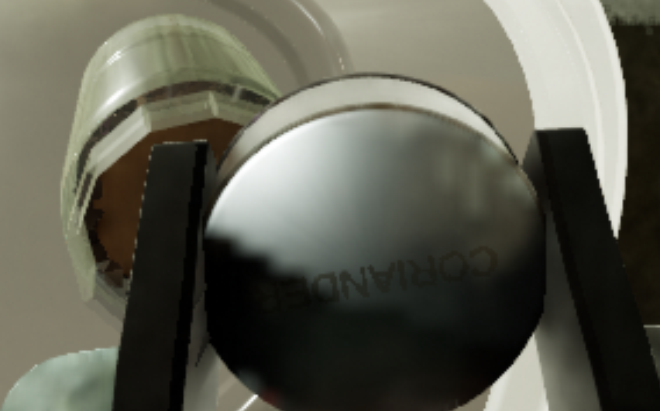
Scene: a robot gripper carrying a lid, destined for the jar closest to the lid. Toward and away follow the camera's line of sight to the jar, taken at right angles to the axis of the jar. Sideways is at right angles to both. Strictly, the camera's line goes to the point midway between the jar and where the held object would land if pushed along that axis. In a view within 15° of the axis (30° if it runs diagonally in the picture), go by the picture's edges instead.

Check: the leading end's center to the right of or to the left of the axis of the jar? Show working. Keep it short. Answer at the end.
Leading end at (368, 230), jar at (209, 237)
Gap along the axis ≈ 9.6 mm
Pushed straight on, it lands at (350, 205)
Its miss has a component of 140.7 px right
Scale that way ≈ 7.02 px/mm
Offset = 140.7 / 7.02 = 20.0 mm
Answer: Right
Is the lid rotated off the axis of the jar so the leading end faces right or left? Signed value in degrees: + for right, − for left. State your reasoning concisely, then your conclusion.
Leading end at (368, 230)
10 mm back along its center line: (372, 262)
If it were straight, that would be at (390, 260)
The difference has a component of 17.1 px left
At about 7.98 px/mm, that's 17.1 / 7.98 = 2.1 mm
Its back end leans asin(2.1 / 10) = 12° that way, so its leading end points right
Answer: 12
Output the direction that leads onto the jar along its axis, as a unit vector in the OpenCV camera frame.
[-0.29, -0.24, 0.93]
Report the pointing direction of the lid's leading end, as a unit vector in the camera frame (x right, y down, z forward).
[-0.07, -0.26, 0.96]
